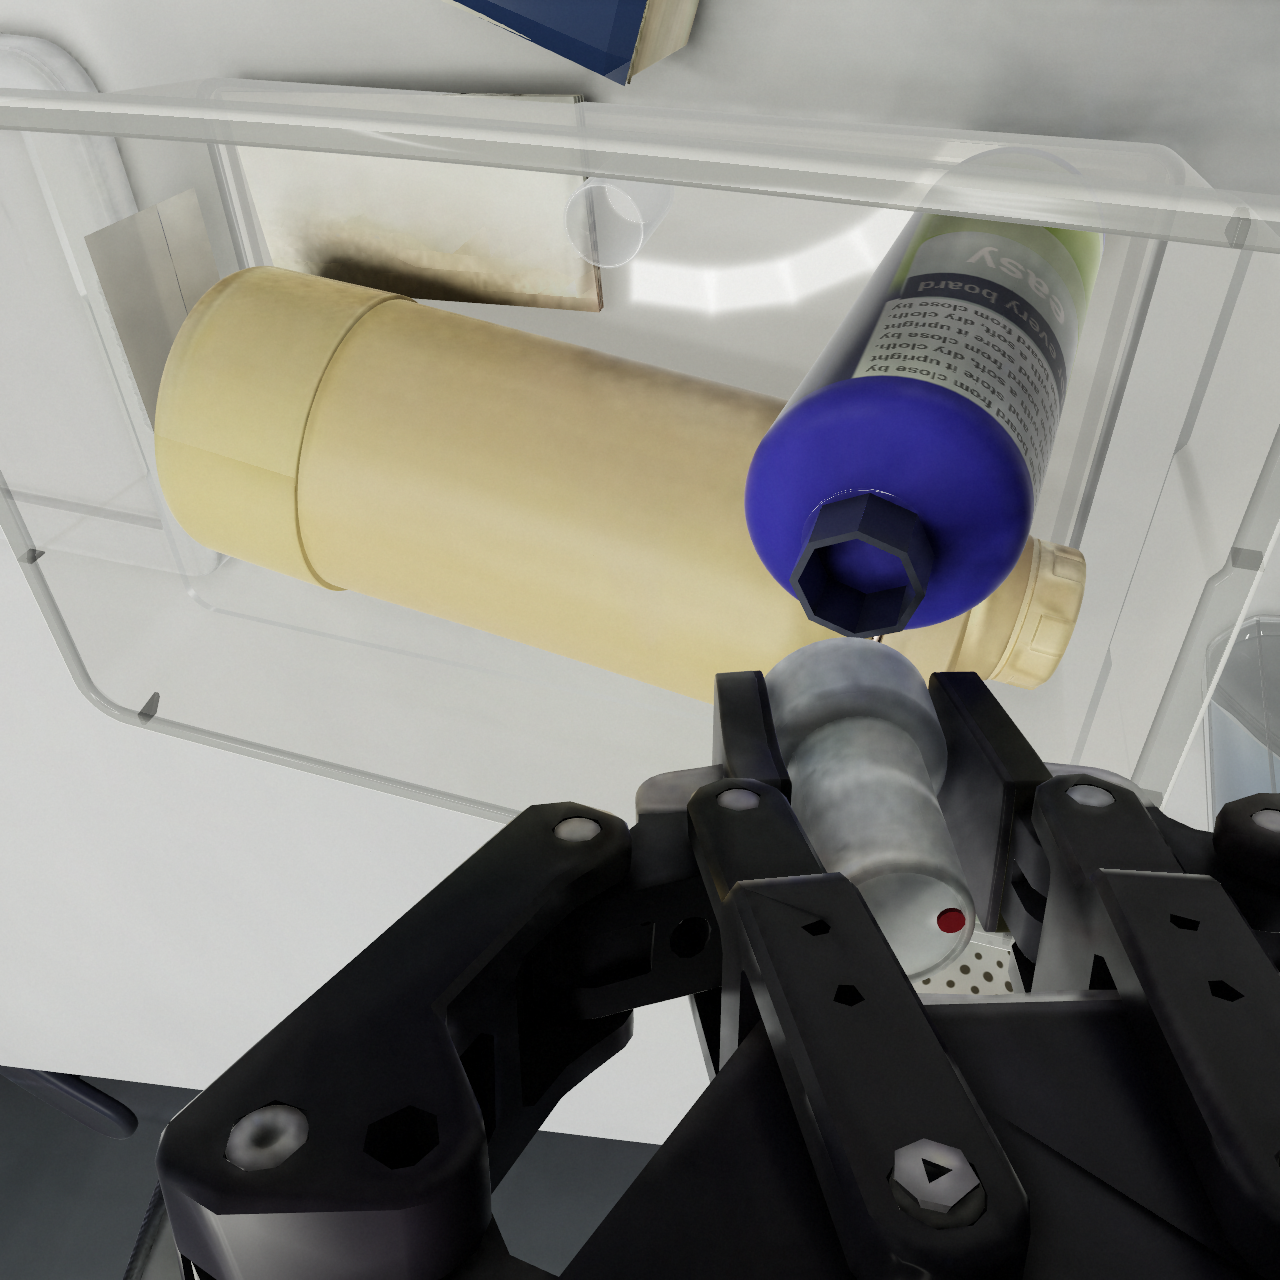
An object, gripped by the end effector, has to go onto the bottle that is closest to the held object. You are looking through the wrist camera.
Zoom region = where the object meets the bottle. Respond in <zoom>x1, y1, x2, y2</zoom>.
<zoom>390, 290, 1160, 1060</zoom>
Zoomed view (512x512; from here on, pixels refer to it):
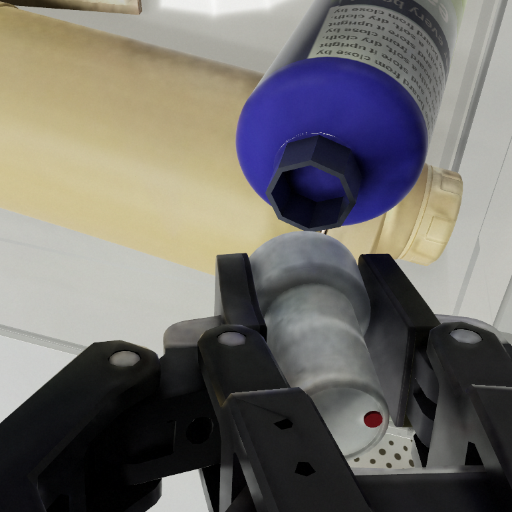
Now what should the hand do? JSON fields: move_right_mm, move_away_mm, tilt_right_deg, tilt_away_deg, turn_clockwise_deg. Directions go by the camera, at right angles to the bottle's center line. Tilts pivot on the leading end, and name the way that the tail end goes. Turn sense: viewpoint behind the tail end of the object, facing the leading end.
{"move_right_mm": -3.2, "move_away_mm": -4.7, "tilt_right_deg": -17, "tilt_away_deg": 17, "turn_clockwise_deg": 0}
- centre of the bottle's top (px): (309, 198)
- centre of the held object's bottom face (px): (298, 284)
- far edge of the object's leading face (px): (288, 334)
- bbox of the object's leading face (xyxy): [238, 230, 359, 334]
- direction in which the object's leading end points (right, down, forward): [-0.02, -0.45, 0.89]
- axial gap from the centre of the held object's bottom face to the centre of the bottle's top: 26.4 mm
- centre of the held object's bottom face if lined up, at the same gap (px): (289, 265)
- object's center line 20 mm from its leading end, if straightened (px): (280, 347)
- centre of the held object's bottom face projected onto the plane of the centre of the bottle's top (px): (318, 215)
